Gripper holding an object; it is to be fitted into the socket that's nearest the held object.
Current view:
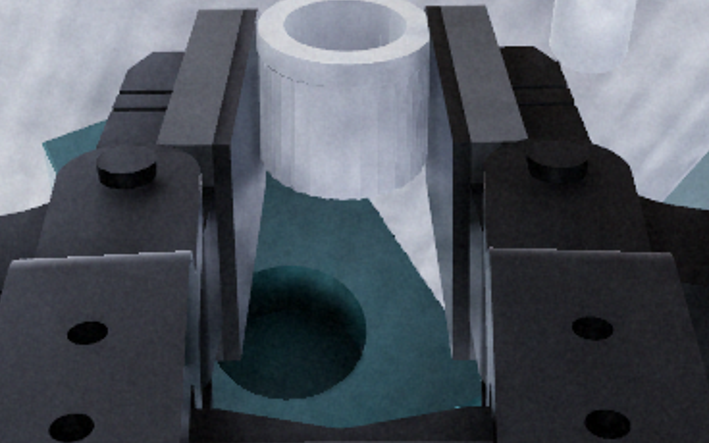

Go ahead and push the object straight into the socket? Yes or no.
No. Swing the object's back end 18 deg toward the camera, pivoting on its leading end. Move the object 7.0 mm left and 0.5 mm away from the camera. Then push it straight in.
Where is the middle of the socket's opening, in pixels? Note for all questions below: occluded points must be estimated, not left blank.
(288, 329)
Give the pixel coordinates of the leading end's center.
(343, 157)
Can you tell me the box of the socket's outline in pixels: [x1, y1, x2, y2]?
[210, 265, 366, 399]
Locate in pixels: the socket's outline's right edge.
(366, 328)
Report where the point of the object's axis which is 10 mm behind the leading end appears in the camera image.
(344, 78)
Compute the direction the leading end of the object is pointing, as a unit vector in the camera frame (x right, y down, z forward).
[0.00, 0.94, 0.35]
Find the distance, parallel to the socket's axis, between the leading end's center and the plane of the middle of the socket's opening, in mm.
33.3 mm
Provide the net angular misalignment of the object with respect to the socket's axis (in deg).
18
